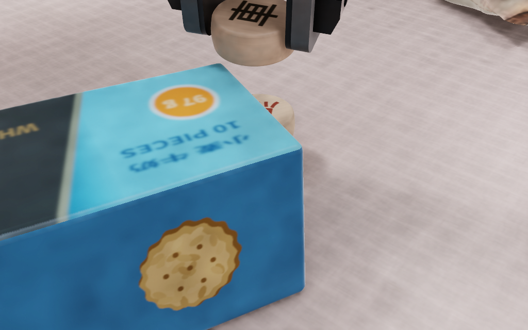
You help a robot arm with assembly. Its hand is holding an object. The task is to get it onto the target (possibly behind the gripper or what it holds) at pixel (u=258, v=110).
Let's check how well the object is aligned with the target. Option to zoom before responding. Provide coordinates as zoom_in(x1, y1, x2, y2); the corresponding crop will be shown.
zoom_in(150, 0, 400, 250)
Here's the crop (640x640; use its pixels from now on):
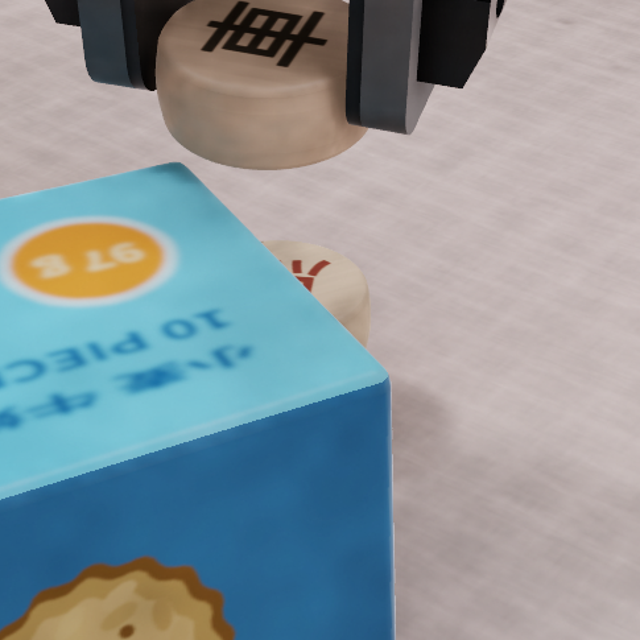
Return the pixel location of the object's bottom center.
(268, 115)
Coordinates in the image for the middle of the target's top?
(278, 282)
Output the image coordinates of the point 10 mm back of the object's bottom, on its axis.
(267, 36)
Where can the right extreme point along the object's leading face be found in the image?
(374, 114)
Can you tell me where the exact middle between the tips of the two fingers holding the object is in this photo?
(273, 14)
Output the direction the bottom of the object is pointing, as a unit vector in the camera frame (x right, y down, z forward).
[0.00, 0.73, 0.68]
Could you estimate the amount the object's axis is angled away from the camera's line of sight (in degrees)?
59°
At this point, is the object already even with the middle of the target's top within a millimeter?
no
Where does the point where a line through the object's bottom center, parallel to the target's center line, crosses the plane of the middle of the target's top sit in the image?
(268, 334)
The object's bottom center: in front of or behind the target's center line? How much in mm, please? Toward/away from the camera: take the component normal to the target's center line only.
in front, 12.8 mm
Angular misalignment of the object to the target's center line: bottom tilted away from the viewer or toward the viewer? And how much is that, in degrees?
away, 6°
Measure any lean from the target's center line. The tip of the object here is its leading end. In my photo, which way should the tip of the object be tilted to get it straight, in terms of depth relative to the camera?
Toward the camera
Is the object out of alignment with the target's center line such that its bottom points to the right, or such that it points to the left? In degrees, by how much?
right, 1°
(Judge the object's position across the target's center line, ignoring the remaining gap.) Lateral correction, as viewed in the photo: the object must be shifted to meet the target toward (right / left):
Right
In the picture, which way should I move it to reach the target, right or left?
right
